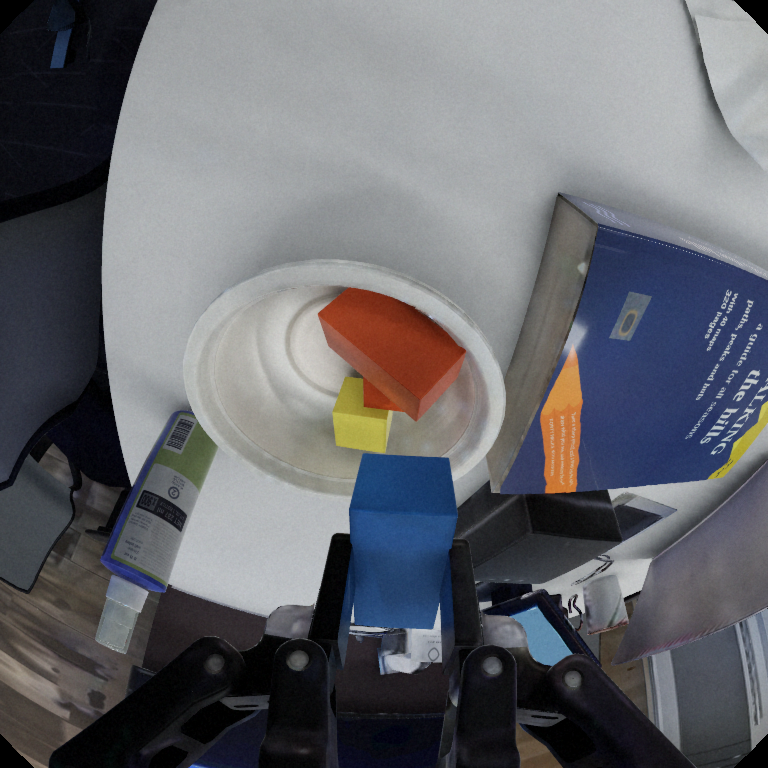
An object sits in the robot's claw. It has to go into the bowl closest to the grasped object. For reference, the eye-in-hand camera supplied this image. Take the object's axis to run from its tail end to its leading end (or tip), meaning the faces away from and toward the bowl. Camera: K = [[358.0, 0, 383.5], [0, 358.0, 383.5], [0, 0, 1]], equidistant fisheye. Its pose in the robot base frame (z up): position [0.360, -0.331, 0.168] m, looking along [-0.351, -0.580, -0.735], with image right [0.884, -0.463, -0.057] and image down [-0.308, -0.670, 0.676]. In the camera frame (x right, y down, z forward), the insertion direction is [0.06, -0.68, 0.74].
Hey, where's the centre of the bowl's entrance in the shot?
(337, 422)

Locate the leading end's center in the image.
(401, 521)

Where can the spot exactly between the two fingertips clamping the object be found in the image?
(400, 554)

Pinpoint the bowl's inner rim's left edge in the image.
(201, 404)

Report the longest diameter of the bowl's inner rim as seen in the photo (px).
294 px

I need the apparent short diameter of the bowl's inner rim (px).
206 px

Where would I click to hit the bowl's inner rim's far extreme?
(337, 496)

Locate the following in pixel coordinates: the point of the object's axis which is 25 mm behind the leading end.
(398, 570)

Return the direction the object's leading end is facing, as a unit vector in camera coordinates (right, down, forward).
[0.07, -0.34, 0.94]

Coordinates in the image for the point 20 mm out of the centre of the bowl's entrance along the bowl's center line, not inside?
(330, 457)

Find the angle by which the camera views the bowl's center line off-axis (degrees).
50°

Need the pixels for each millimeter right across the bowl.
2.1

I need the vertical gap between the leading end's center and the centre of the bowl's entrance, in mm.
47.9 mm

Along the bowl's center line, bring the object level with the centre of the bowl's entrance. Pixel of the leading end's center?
(404, 426)

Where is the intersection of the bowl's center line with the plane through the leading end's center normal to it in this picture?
(320, 515)

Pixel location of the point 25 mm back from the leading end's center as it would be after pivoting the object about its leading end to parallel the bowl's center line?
(399, 583)

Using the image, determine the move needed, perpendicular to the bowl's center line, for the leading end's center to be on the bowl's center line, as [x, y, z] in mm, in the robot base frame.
[-27.2, 14.7, 0.0]

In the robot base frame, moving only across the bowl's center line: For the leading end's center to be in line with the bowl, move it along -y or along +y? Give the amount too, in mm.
+y, 14.7 mm

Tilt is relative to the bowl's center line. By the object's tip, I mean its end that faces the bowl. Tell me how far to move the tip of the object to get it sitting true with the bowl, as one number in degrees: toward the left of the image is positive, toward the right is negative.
3°

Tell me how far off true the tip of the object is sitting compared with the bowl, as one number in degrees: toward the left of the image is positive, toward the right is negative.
-3°

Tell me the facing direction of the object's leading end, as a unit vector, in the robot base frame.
[-0.16, -0.35, -0.92]

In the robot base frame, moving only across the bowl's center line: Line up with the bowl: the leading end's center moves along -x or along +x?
-x

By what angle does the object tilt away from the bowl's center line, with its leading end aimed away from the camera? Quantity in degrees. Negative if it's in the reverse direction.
22

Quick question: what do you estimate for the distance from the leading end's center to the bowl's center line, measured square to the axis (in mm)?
30.9 mm
